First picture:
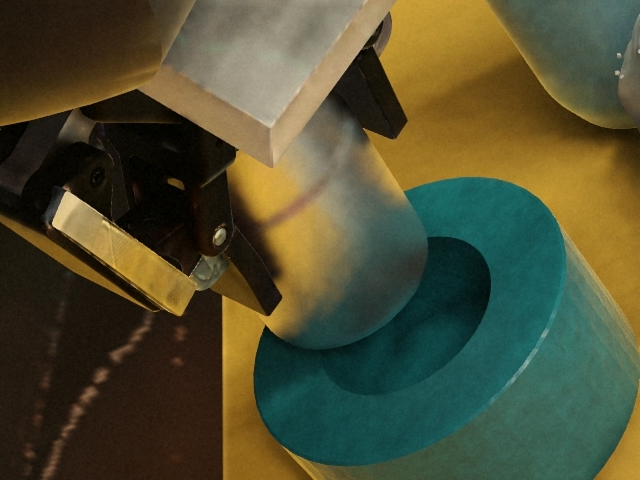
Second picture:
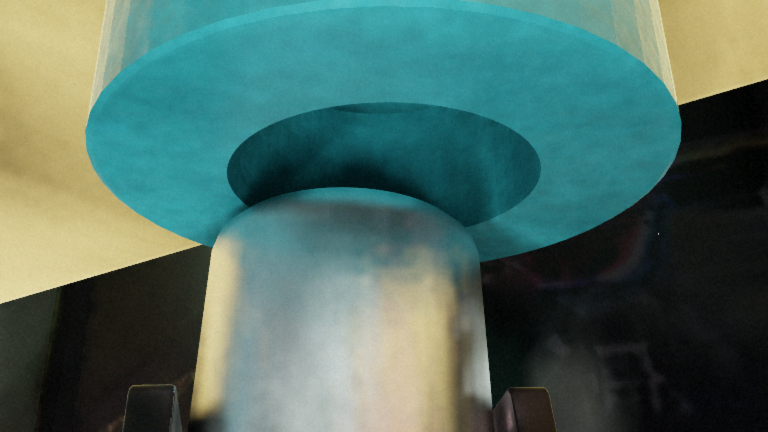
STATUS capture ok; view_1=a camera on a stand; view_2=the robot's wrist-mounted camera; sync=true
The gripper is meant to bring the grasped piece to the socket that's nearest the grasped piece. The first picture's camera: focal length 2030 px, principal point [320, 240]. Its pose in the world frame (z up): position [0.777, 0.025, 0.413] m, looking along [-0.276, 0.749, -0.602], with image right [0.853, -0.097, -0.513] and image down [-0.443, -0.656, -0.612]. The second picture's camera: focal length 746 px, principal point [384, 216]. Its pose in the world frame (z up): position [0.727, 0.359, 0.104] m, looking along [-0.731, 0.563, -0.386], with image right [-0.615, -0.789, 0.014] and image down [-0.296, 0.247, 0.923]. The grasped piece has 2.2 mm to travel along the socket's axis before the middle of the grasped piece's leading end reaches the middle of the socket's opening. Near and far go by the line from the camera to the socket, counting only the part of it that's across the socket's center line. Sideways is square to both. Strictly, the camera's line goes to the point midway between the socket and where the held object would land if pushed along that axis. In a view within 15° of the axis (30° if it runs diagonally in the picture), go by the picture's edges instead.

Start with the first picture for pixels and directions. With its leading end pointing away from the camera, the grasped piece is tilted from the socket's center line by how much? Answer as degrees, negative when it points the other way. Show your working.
If it were straight, the grasped piece would be seen about 52° from end-on
It's seen about 48° from end-on
Its tail end leans 52 - 48 = 4° closer to the camera, so its leading end points farther from the camera
So: 4
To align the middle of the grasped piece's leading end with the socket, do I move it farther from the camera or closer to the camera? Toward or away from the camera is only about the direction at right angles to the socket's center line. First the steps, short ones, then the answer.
The first picture: leading end at [350, 281], socket at [403, 314]
The second picture: leading end at [346, 241], socket at [384, 183]
Let g be the gap along the axis, d the offset away from the first picture's camera, and s the offset to the right in the first picture
s ≈ -5.6 mm
In the first picture it looks 16.8 mm out along the axis: 0.76 g + 0.64 d = 16.8
In the second picture it looks -7.8 mm across the axis (right is positive): -0.54 d - 0.84 s = -7.8
Solving: g = 2.6 mm, d = 23.2 mm
So: closer
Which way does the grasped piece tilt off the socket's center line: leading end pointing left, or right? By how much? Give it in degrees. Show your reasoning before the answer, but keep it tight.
Leading end at [350, 281]
30 mm back along its center line: [303, 216]
If it were straight, that would be at [296, 217]
The difference has a component of 5.7 px right
At about 3.6 px/mm, that's 5.7 / 3.6 = 1.6 mm
Its tail end leans asin(1.6 / 30) = 3° that way, so its leading end points left
So: left, 3°
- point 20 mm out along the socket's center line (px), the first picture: [367, 270]
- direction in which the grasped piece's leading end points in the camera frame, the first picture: [0.45, 0.61, 0.65]
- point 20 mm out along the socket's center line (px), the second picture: [385, 291]
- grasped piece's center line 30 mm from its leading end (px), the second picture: [343, 387]
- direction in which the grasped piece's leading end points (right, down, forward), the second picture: [0.00, -0.89, 0.46]
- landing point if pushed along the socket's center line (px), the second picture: [346, 231]
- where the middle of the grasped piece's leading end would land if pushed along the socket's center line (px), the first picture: [354, 286]
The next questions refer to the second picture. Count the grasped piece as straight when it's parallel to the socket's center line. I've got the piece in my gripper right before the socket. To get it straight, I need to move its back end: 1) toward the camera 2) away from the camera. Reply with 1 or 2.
2
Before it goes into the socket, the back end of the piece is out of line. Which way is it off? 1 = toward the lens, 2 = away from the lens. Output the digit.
1
